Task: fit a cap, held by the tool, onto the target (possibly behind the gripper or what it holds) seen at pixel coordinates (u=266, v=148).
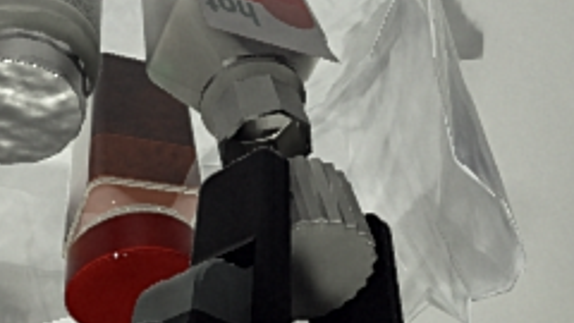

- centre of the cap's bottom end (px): (284, 209)
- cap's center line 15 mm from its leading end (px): (300, 261)
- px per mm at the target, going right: 3.7
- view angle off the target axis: 44°
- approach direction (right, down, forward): [-0.25, -0.53, 0.81]
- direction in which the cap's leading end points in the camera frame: [-0.24, -0.50, 0.83]
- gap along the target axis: 26.6 mm
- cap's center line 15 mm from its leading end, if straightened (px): (300, 262)
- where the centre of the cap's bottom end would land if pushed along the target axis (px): (262, 134)
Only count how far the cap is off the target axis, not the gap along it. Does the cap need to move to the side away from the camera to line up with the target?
Yes
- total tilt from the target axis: 2°
